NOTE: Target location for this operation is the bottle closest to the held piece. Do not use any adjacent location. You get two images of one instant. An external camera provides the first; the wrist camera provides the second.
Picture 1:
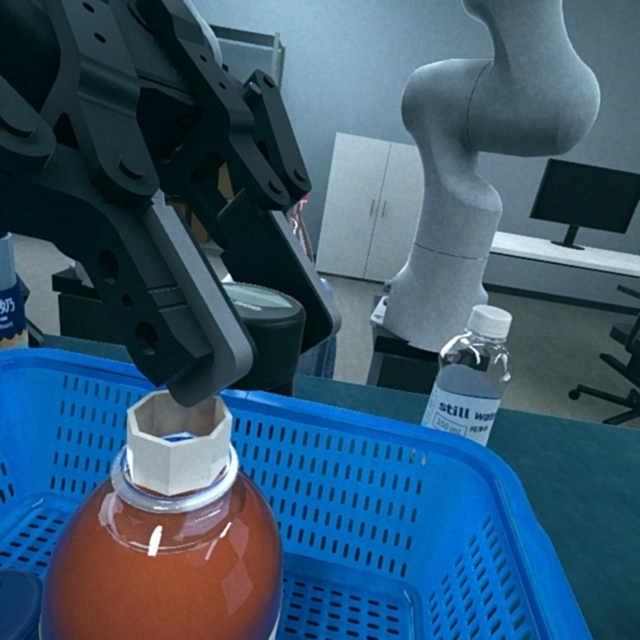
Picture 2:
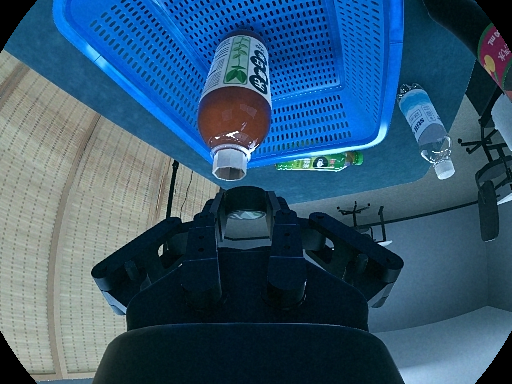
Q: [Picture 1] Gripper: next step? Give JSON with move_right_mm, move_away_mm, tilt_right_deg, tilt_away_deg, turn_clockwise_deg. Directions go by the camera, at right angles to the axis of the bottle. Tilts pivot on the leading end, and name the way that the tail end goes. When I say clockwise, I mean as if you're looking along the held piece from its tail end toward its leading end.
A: {"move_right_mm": -12.6, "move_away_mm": -4.7, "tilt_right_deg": -3, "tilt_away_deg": -2, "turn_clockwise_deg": 0}
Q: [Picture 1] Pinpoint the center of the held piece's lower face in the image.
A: (237, 361)
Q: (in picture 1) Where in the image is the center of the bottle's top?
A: (181, 413)
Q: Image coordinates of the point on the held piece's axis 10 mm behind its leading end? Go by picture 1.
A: (242, 325)
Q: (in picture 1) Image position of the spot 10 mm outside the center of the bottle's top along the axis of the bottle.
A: (183, 379)
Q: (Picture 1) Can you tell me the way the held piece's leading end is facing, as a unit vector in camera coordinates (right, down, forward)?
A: [-0.20, 0.93, 0.31]
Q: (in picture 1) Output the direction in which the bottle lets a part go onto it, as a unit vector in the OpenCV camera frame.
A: [-0.16, 0.92, 0.36]
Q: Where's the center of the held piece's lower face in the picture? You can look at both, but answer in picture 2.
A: (245, 193)
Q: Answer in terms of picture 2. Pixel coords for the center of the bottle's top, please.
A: (229, 174)
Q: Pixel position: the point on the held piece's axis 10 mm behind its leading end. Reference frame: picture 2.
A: (245, 206)
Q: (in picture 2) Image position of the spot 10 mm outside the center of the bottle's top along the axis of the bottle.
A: (228, 186)
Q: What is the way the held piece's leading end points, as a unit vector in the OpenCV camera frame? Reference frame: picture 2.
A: [-0.05, -0.93, 0.36]
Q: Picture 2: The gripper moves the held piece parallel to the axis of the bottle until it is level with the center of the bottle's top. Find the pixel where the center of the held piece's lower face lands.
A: (245, 177)
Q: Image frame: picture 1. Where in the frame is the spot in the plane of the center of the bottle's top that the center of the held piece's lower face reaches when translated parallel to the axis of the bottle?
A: (232, 404)
